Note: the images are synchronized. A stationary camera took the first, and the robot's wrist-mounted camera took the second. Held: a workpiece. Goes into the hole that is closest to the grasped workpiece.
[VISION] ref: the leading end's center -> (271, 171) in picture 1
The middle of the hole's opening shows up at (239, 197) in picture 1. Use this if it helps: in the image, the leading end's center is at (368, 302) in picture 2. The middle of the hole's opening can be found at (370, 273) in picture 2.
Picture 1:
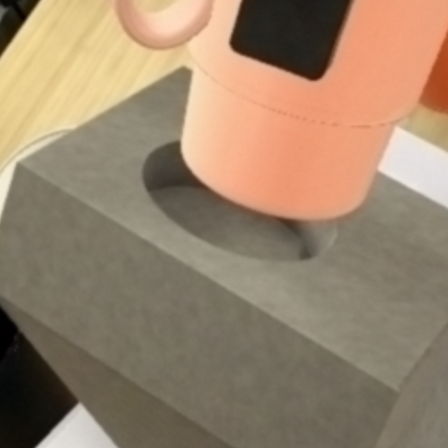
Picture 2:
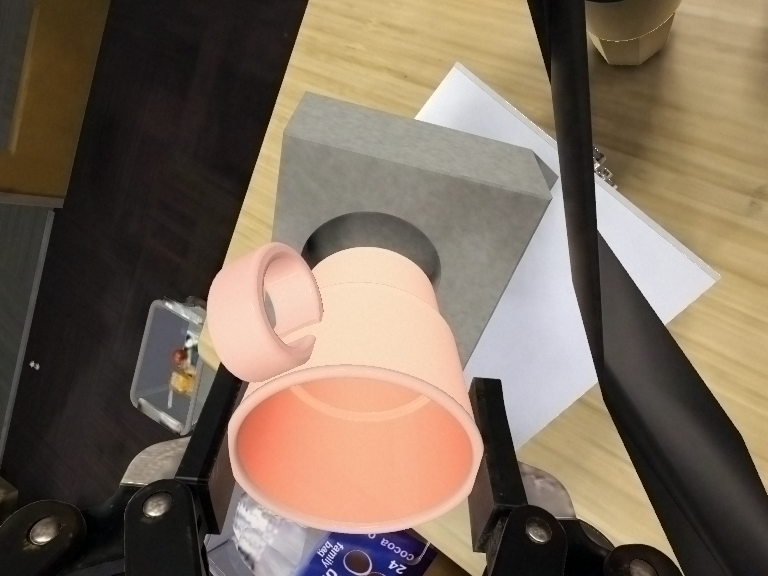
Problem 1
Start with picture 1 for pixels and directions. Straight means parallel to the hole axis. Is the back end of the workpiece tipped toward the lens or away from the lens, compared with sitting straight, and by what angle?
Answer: Away from the lens, 2°
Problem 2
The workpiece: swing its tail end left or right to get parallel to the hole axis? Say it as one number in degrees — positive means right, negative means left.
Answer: 4
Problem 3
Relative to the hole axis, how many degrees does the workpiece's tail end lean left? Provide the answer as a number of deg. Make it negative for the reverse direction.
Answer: 4
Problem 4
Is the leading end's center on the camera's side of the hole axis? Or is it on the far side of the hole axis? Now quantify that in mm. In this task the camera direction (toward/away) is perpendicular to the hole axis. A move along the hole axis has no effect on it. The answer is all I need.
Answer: 0.1 mm to the camera's side
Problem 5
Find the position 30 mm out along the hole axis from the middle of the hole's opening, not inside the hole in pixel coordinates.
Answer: (278, 97)
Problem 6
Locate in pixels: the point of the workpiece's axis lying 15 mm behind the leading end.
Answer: (287, 118)
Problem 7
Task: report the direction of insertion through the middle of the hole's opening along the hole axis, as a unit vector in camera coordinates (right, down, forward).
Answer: [-0.27, 0.86, 0.44]
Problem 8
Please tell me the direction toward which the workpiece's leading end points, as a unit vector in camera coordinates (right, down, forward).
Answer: [-0.20, 0.89, 0.40]
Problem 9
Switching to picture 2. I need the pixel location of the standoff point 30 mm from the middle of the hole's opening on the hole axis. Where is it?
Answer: (363, 331)
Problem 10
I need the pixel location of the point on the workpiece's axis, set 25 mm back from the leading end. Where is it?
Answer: (364, 350)
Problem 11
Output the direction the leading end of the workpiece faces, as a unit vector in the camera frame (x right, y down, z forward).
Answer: [0.03, -0.57, 0.82]
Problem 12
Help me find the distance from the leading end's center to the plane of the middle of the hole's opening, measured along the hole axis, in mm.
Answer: 10.3
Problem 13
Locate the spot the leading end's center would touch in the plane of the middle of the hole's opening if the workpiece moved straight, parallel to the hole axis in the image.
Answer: (370, 284)
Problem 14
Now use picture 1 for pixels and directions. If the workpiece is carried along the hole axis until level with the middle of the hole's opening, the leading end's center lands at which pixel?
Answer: (258, 205)
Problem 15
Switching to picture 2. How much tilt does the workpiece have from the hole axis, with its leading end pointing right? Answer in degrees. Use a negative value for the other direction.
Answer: -1
